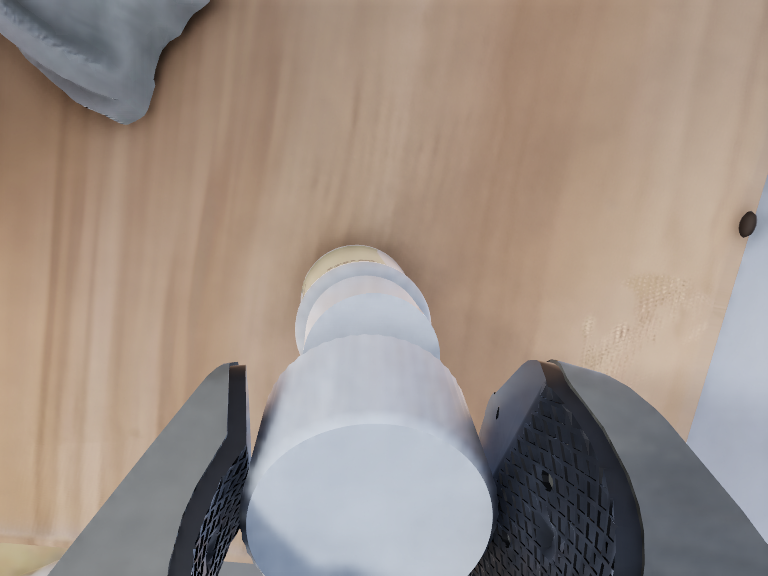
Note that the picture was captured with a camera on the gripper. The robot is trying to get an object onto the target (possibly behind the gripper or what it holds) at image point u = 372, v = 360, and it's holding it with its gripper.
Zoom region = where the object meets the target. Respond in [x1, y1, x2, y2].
[250, 190, 600, 540]
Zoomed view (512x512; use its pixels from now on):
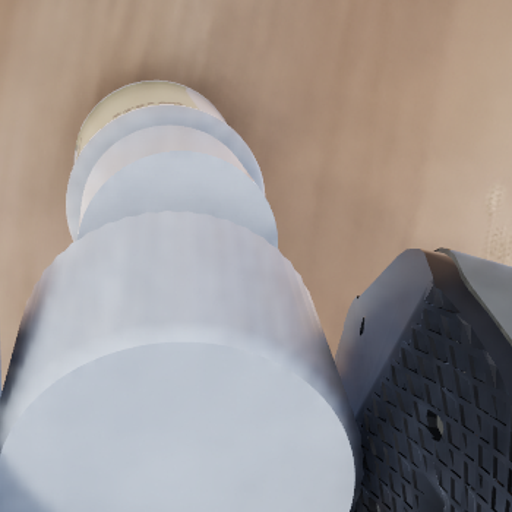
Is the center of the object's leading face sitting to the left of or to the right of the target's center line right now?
Left
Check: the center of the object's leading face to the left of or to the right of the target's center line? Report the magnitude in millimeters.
Left, 4.0 mm
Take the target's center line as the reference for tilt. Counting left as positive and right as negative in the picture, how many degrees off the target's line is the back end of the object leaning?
4°
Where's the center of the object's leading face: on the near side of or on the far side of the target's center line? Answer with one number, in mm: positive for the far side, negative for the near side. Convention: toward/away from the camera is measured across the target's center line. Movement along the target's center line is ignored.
1.5
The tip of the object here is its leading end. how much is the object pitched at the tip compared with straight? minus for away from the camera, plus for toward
+8°
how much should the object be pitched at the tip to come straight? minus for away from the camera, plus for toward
-8°
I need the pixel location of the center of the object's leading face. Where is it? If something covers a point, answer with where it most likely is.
(170, 345)
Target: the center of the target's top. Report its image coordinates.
(178, 249)
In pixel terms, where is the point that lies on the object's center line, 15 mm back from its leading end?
(173, 429)
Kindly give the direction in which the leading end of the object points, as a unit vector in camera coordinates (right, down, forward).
[-0.06, -0.35, 0.94]
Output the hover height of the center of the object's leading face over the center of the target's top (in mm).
29.0 mm
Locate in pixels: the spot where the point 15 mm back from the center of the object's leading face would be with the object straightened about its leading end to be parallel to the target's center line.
(181, 410)
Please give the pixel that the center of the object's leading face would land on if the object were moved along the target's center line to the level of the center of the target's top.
(156, 264)
